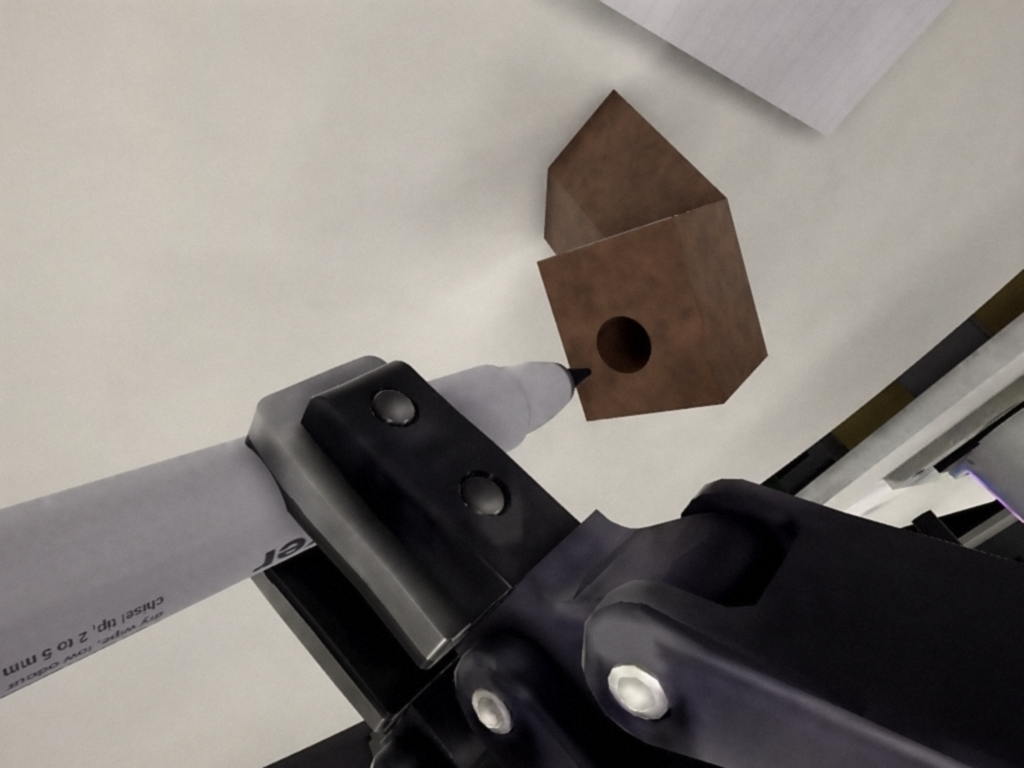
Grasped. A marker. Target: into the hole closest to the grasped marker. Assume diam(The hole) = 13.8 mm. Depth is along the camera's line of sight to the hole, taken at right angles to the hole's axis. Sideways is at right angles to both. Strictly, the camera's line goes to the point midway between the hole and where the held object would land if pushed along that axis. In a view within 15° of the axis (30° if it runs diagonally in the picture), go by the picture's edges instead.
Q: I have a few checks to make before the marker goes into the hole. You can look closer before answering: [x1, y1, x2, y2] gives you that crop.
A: [460, 210, 730, 480]
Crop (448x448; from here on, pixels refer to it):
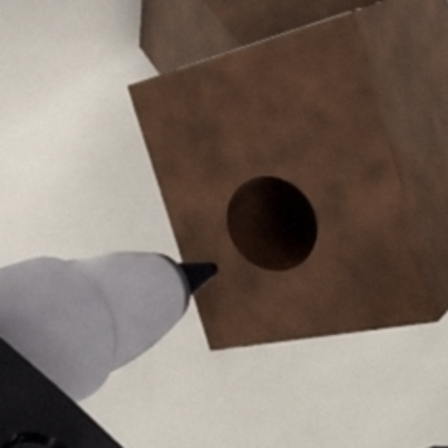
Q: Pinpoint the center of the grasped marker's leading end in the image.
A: (204, 271)
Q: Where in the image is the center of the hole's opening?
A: (270, 224)
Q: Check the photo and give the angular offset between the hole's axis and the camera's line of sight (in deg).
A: 30
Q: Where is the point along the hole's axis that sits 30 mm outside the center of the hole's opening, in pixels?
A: (162, 293)
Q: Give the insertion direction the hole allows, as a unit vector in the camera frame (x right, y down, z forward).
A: [0.56, -0.32, 0.76]
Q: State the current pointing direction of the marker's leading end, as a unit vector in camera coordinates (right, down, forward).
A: [0.66, -0.24, 0.72]
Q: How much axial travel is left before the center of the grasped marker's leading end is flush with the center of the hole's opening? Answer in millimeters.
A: 20.3 mm
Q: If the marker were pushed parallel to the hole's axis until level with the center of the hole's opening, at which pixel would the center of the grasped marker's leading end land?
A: (273, 226)
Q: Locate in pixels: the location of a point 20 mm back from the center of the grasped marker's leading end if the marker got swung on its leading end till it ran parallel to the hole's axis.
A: (118, 326)
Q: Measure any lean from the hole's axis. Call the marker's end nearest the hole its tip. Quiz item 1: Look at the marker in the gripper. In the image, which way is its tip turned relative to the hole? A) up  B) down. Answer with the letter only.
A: B
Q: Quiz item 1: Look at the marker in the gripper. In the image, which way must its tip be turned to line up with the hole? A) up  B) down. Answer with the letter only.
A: A
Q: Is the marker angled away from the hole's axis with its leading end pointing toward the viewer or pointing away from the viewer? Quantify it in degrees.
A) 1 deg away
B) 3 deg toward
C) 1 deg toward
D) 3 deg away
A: B
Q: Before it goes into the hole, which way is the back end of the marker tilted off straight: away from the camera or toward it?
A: The back end is tilted 3° away from the camera.
